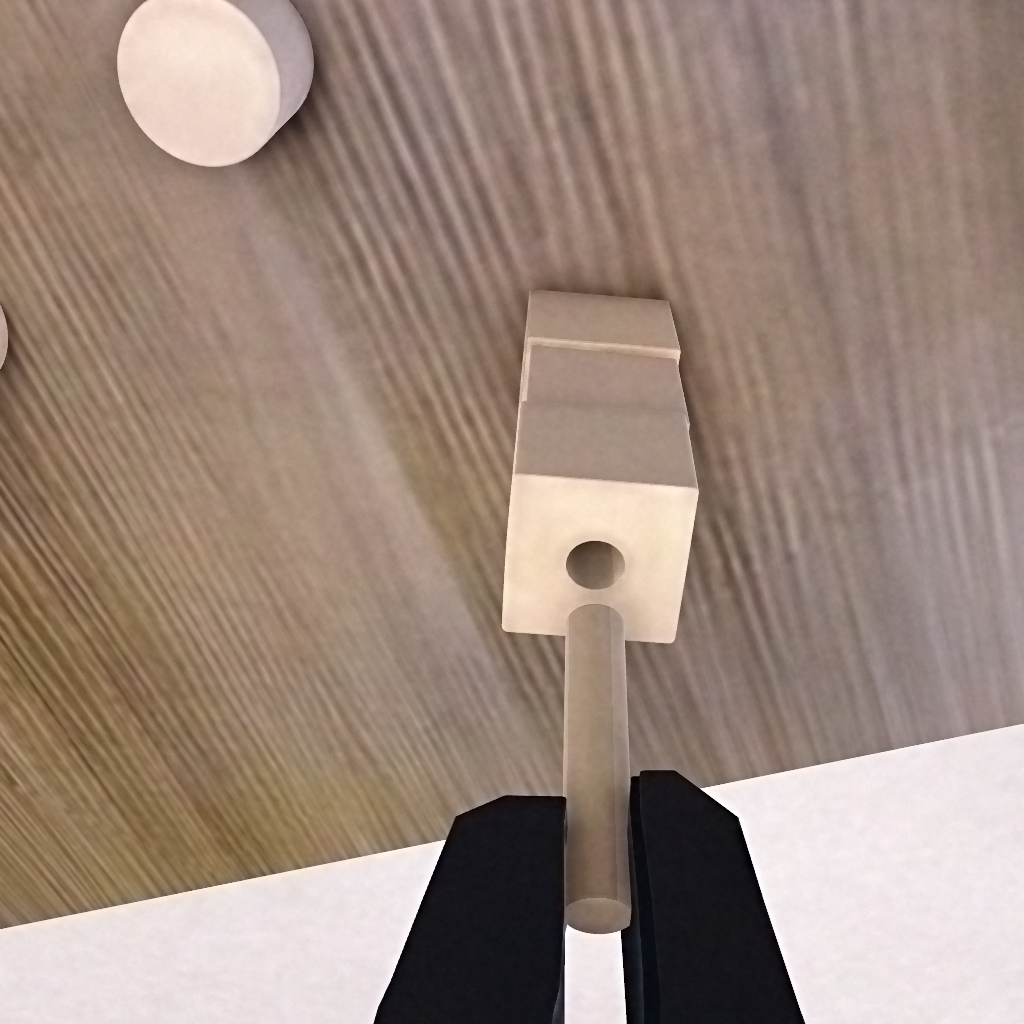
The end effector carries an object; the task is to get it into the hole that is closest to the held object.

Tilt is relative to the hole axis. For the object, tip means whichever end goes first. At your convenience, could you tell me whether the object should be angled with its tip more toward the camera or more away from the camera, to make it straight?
Away
